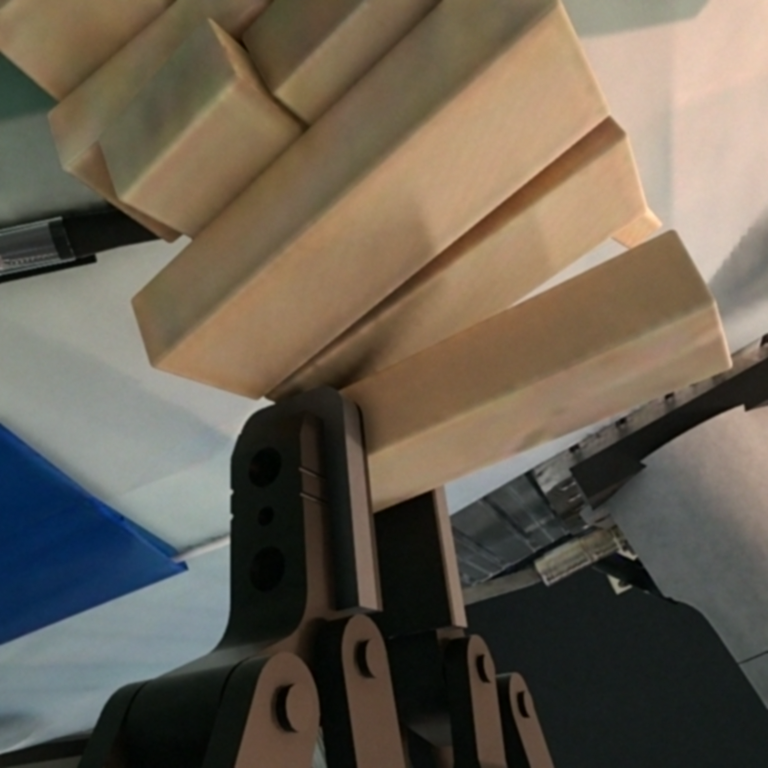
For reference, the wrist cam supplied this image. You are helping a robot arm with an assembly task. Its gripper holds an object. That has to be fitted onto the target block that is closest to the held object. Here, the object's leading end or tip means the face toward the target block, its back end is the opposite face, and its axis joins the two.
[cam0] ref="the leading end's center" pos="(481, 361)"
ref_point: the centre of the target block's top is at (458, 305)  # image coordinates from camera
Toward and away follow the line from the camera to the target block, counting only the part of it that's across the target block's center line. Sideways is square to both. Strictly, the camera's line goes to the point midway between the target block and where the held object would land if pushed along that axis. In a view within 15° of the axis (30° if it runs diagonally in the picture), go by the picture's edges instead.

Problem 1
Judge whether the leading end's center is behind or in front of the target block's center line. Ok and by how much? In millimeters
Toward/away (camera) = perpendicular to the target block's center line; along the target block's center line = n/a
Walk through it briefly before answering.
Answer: Leading end at (481, 361), target block at (458, 305)
Gap along the axis ≈ 9.9 mm
Pushed straight on, it lands at (457, 321)
Its miss has a component of 13.0 px away from the viewer
Scale that way ≈ 2.72 px/mm
Offset = 13.0 / 2.72 = 4.8 mm
So: 4.8 mm behind
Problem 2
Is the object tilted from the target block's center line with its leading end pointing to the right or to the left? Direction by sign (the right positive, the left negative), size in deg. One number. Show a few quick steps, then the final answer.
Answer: Leading end at (481, 361)
10 mm back along its center line: (496, 408)
If it were straight, that would be at (508, 405)
The difference has a component of 11.4 px to the left
At about 5.75 px/mm, that's 11.4 / 5.75 = 2.0 mm
Its back end leans asin(2.0 / 10) = 12° that way, so its leading end points to the right
So: 12
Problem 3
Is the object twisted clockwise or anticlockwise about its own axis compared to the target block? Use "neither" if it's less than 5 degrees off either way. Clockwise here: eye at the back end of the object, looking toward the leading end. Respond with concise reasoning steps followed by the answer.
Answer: Across its leading end, its midline runs from (314, 439) to (686, 266)
Matched to the target block, that would run from (313, 438) to (687, 267)
So it's rolled about 1° anticlockwise
So: neither
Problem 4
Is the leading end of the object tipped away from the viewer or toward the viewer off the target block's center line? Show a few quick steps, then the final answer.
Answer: If it were straight, the object would be seen about 64° from end-on
It's seen about 60° from end-on
Its back end leans 64 - 60 = 4° toward the viewer, so its leading end points away from the viewer
So: Away
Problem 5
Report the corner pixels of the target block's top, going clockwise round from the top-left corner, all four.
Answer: (260, 400), (631, 130), (652, 212), (333, 431)
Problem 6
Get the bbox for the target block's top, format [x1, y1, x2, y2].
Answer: [260, 130, 652, 431]
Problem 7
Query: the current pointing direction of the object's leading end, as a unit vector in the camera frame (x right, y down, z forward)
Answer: [-0.19, -0.84, 0.51]
